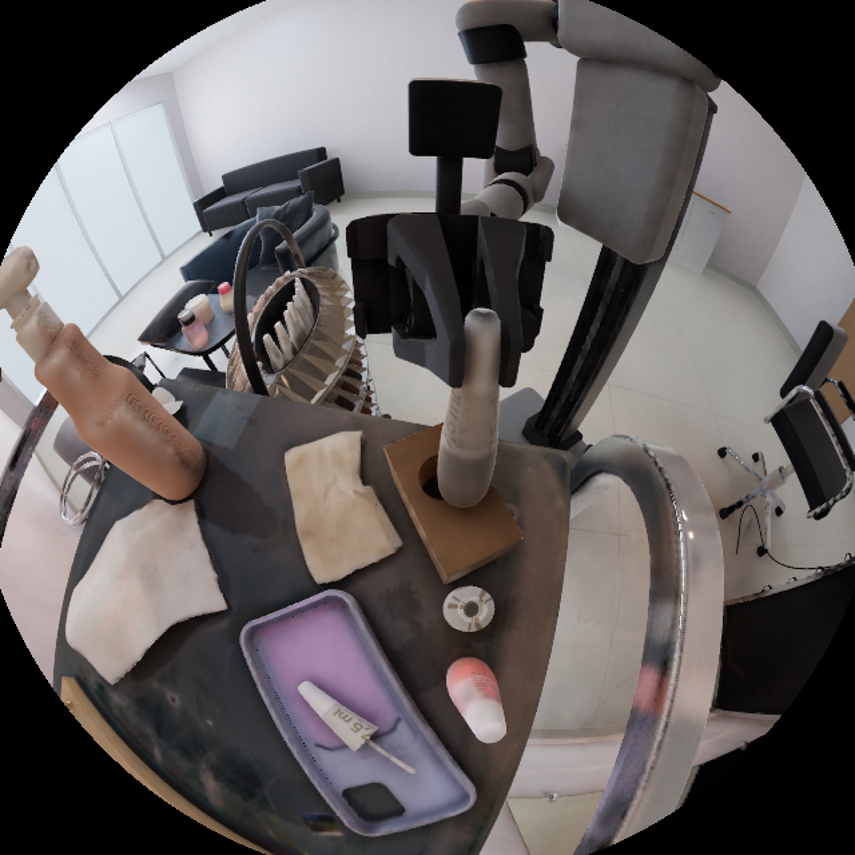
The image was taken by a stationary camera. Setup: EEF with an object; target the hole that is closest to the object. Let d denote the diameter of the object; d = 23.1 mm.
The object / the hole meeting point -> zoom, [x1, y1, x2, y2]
[350, 320, 580, 550]
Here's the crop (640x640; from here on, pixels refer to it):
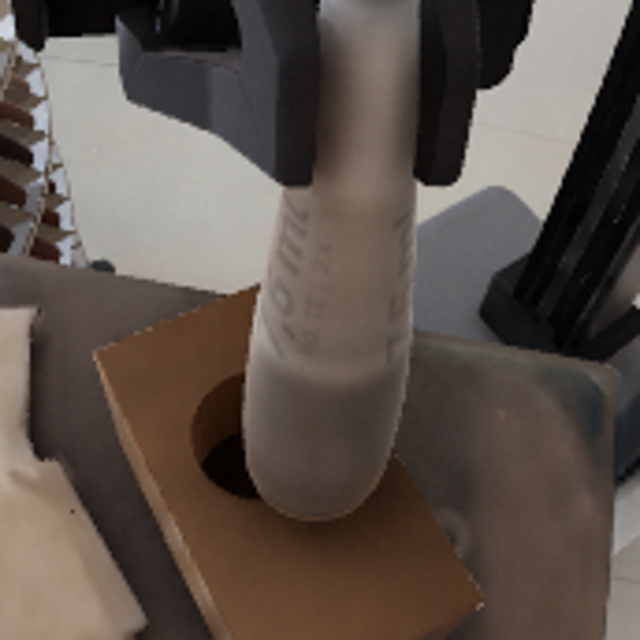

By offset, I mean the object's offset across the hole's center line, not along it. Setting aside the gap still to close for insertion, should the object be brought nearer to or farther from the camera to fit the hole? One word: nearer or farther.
farther

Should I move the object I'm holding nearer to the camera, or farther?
I should move it farther.

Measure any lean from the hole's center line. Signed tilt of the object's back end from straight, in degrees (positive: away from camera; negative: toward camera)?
+7°

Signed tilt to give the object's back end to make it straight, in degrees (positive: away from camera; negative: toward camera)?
-7°

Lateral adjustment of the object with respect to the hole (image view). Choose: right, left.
Left

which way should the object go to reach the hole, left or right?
left

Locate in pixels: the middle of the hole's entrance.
[262, 433]

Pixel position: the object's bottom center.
[313, 467]

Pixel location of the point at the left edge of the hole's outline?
[191, 424]

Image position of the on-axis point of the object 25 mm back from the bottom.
[326, 382]

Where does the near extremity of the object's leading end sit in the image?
[307, 524]

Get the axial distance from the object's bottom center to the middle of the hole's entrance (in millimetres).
1.3

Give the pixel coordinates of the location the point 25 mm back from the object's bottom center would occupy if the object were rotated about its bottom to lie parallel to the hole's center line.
[326, 399]

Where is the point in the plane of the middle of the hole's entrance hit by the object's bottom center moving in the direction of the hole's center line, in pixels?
[312, 470]
